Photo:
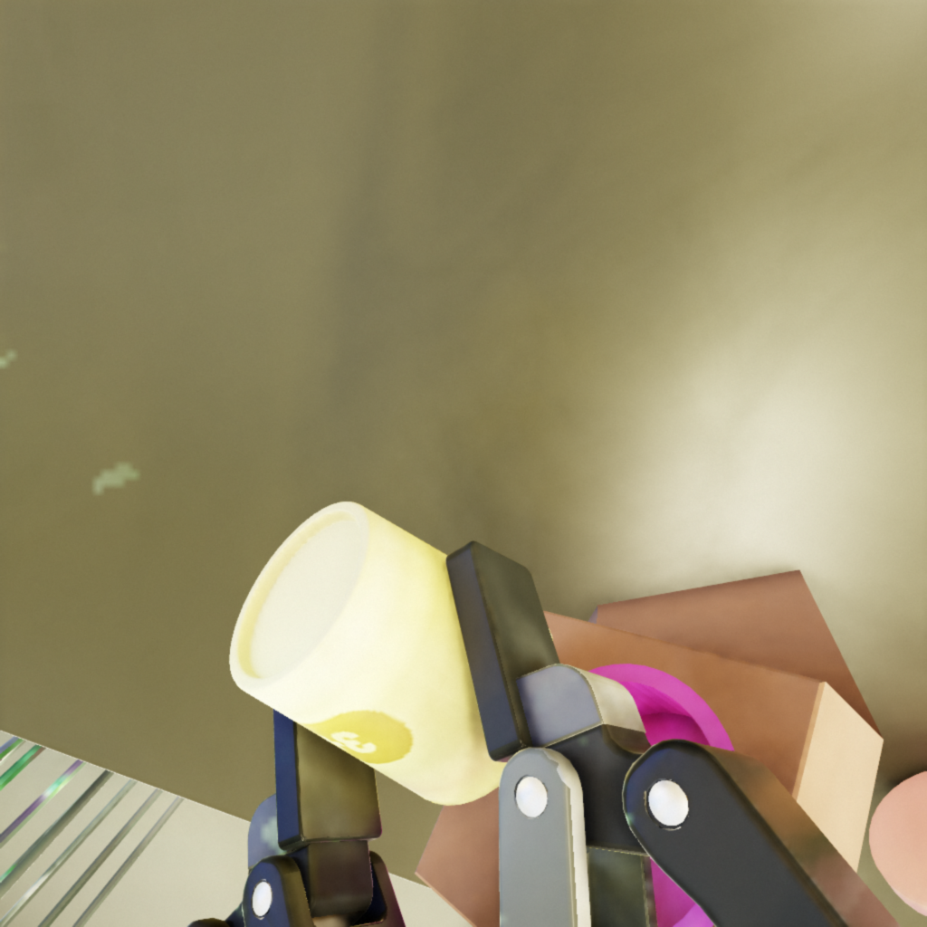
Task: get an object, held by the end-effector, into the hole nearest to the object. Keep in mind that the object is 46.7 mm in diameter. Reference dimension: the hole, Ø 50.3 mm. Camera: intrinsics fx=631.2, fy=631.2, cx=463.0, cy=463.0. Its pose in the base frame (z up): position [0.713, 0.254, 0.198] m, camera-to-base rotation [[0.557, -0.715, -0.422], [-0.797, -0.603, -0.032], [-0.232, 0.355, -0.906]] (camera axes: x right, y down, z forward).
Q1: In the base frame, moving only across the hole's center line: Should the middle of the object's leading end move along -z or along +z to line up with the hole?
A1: +z

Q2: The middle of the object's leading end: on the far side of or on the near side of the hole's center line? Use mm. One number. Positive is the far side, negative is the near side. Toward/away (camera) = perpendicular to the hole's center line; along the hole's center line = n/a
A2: 23

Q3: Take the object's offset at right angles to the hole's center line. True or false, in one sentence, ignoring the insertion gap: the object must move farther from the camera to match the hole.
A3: False, it must not move farther from the camera.

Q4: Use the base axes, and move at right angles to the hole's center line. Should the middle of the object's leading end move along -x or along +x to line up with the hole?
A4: +x

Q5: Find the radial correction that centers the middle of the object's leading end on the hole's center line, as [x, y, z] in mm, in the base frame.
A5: [10.5, -11.7, 17.8]

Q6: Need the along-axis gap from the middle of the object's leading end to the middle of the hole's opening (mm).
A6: 28 mm

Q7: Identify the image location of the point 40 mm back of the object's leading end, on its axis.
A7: (333,609)

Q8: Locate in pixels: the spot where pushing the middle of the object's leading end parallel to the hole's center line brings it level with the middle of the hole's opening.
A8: (544,730)

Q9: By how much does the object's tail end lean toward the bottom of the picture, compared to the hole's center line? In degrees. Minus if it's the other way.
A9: -1.4

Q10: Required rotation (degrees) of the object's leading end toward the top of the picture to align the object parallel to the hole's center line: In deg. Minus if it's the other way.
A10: 1.4

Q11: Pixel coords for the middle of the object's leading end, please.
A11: (468,689)

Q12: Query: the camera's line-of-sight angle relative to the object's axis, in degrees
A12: 47.4°

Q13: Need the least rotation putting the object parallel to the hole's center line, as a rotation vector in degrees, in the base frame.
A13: [1, -1, 1]

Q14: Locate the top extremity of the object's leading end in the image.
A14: (513,595)

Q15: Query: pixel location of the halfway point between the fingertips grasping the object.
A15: (396,604)

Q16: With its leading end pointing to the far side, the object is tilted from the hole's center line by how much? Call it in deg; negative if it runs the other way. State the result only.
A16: 0.1

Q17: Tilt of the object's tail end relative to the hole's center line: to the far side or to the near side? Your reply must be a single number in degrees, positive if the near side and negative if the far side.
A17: 0.1

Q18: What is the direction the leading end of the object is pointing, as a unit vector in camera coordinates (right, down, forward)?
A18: [0.65, 0.56, 0.51]

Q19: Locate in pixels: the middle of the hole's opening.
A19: (608,798)

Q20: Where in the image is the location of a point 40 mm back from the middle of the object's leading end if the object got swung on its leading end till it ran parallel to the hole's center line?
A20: (330,614)
